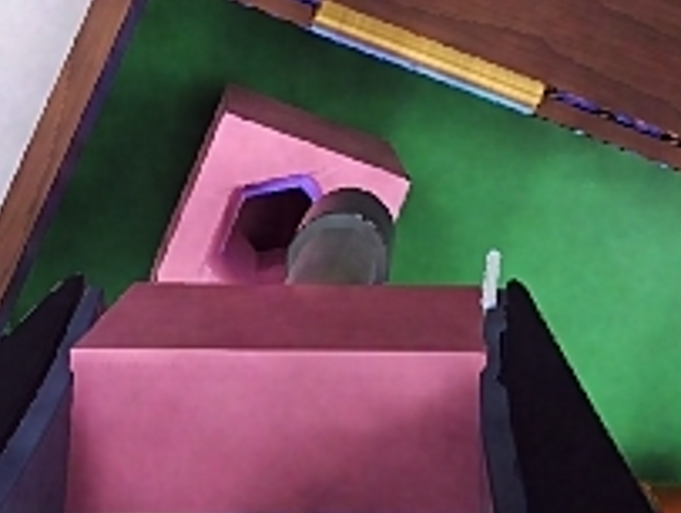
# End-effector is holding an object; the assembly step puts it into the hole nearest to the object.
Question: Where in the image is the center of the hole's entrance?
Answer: (279, 245)
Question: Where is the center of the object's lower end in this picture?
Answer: (348, 236)
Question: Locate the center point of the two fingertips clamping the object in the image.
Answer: (299, 331)
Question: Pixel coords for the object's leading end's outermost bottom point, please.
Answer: (347, 286)
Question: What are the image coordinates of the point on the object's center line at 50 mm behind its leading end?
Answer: (296, 377)
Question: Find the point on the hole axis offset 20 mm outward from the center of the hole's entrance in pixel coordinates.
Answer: (283, 294)
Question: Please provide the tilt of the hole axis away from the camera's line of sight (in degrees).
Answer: 14.8°
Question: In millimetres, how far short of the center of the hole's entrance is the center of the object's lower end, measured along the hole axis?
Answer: Unclear when looking along the axis: about 5 to 24 mm. A side view would settle it.
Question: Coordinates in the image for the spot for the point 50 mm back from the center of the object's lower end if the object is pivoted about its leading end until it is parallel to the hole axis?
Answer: (392, 399)
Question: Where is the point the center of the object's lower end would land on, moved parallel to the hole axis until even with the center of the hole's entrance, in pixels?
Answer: (341, 211)
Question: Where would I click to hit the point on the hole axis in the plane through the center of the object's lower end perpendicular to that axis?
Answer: (281, 273)
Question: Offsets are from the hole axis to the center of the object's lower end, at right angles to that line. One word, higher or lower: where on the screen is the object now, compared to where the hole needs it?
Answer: higher
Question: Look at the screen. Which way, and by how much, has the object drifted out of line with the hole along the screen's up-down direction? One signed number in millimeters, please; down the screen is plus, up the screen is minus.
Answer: -3.8 mm
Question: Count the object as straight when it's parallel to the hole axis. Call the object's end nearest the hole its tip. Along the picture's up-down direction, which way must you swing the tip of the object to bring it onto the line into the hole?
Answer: Upward
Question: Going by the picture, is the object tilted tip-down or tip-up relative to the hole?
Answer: tip-down
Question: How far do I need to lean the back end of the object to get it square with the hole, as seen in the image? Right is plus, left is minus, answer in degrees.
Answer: 8.9°
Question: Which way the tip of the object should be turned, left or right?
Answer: It should be turned to the left.
